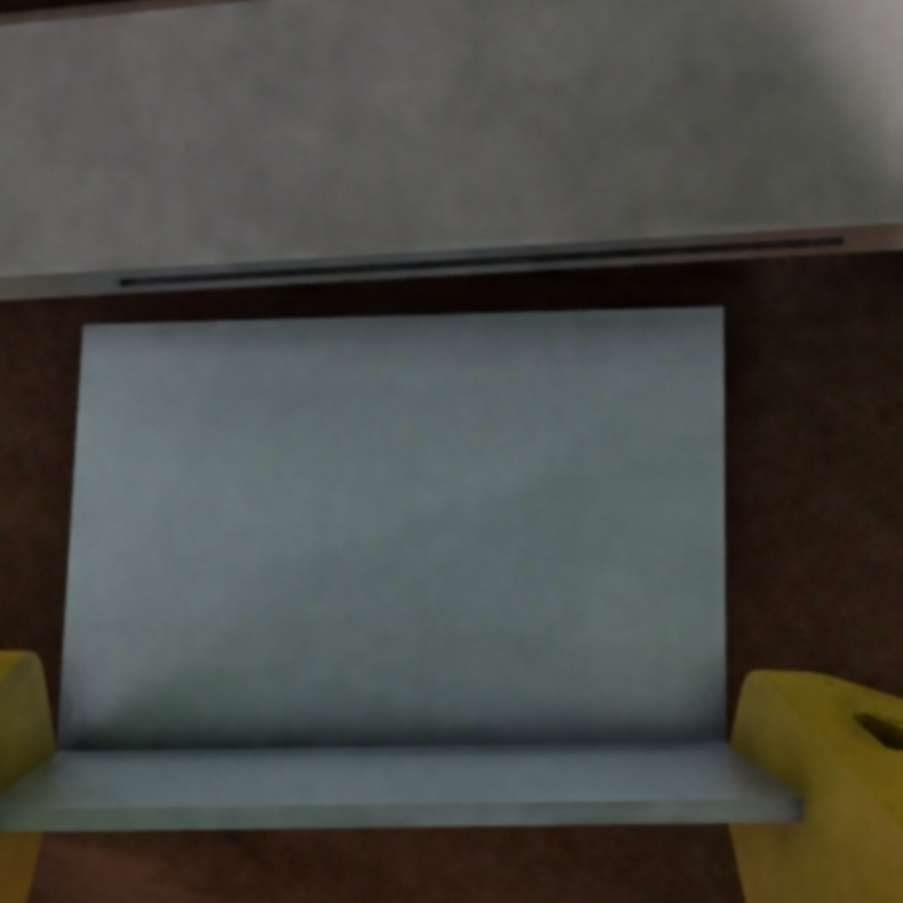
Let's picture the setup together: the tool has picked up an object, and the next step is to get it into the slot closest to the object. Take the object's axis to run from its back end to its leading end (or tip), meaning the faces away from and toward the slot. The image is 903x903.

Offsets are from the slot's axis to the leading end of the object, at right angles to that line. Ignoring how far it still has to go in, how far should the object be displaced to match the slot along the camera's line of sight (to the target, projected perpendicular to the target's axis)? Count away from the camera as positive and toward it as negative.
-10.8 mm

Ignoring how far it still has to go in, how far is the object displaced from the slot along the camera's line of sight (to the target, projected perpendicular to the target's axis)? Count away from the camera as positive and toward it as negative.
+10.8 mm

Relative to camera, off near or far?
Far

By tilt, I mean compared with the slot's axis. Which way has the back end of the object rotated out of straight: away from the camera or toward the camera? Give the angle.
Away from the camera, 3.8°

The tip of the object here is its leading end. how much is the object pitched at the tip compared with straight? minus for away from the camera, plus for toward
+3.8°

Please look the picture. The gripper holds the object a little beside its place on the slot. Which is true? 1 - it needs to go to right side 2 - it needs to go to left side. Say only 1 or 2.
1

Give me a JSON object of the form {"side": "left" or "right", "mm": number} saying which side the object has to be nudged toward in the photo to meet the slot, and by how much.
{"side": "right", "mm": 5.3}
